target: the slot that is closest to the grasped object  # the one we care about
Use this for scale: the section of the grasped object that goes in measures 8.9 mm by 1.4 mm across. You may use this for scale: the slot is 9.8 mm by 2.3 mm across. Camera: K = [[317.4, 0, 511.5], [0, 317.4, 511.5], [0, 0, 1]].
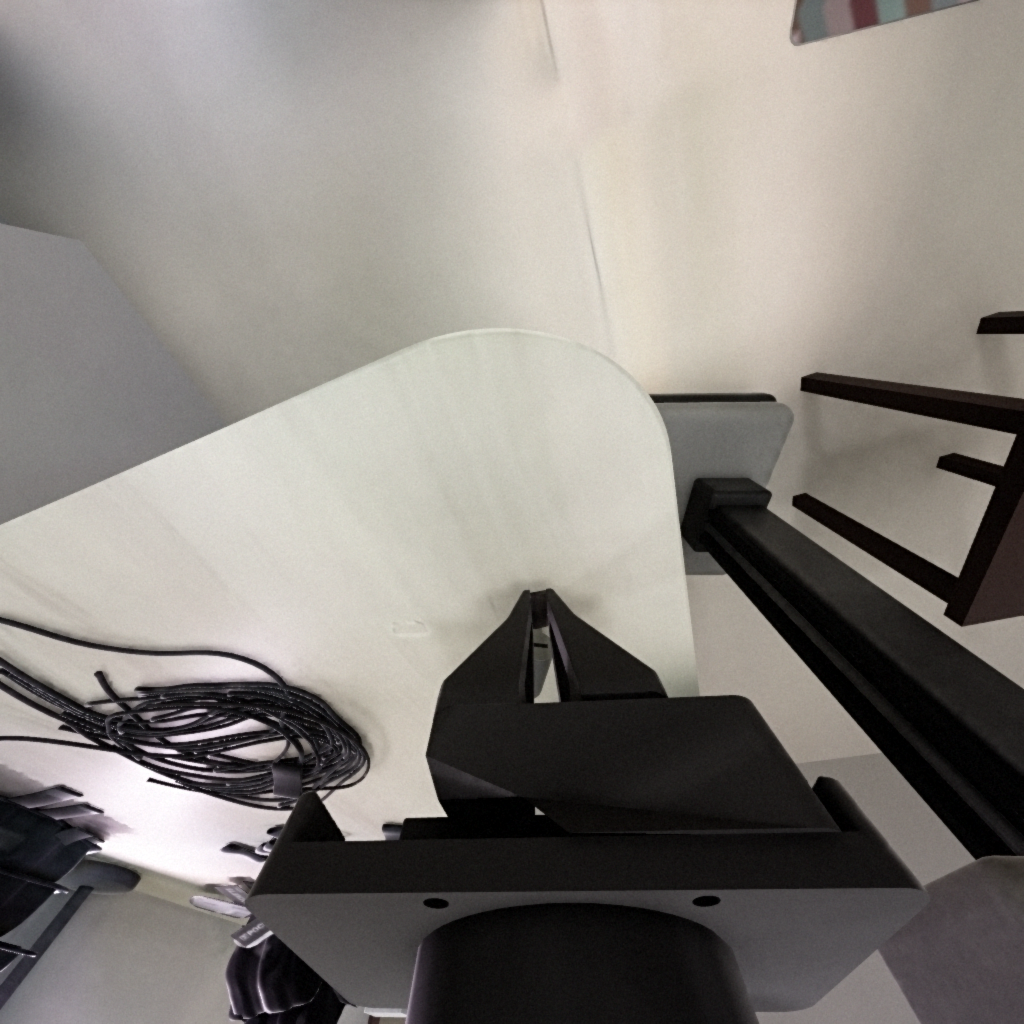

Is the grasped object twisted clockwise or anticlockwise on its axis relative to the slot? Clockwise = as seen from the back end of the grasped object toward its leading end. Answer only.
Anticlockwise

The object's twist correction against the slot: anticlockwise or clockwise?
The twist correction is clockwise.

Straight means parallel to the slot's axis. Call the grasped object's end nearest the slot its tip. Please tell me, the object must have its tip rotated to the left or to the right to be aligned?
To the left.

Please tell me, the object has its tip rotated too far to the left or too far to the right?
Too far to the right.

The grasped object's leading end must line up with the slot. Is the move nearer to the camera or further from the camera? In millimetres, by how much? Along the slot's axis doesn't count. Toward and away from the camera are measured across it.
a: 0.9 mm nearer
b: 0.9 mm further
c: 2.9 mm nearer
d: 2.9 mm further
d

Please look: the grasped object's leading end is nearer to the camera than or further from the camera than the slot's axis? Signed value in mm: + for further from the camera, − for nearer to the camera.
-2.9

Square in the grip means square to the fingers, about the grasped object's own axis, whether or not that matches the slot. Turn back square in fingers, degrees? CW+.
+9°

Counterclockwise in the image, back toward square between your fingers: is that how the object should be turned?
No

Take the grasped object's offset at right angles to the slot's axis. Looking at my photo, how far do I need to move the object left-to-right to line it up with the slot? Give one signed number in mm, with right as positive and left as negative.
+1.4 mm

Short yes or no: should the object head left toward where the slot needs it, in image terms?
No

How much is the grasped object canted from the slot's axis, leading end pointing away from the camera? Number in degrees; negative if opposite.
-4
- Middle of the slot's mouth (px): [538, 645]
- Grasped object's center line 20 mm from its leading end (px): [537, 592]
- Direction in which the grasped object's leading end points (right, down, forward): [0.11, 0.93, 0.35]
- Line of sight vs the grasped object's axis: 49°
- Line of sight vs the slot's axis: 40°
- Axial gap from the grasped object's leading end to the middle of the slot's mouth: 16.0 mm
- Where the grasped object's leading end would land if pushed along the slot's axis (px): [534, 648]
